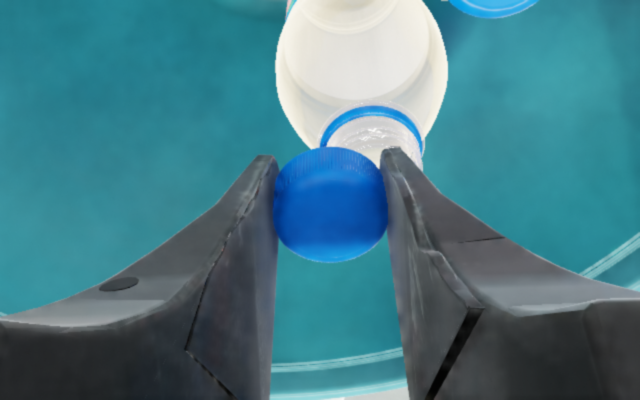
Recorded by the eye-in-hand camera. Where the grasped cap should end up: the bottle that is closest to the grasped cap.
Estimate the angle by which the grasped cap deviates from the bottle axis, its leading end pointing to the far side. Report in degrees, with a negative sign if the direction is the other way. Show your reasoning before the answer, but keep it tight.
If it were straight, the grasped cap would be seen about 40° from end-on
It's seen about 37° from end-on
Its rear end leans 40 - 37 = 3° to the near side, so its leading end points to the far side
=> 3
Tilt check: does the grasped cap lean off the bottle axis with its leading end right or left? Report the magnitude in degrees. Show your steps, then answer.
Leading end at (329, 193)
10 mm back along its center line: (330, 216)
If it were straight, that would be at (330, 218)
The difference has a component of 0.7 px right
At about 3.87 px/mm, that's 0.7 / 3.87 = 0.2 mm
Its rear end leans asin(0.2 / 10) = 1° that way, so its leading end points left
=> 1° left
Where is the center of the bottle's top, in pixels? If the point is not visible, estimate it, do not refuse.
(375, 180)
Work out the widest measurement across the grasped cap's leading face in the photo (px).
112
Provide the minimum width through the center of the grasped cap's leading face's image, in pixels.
89
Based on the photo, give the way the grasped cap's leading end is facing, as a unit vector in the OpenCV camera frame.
[-0.02, -0.61, 0.79]
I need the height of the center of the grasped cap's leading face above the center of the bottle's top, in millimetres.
4.0
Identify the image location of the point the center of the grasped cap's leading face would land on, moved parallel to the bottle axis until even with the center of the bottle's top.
(329, 184)
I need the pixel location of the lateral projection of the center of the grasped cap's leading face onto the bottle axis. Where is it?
(376, 190)
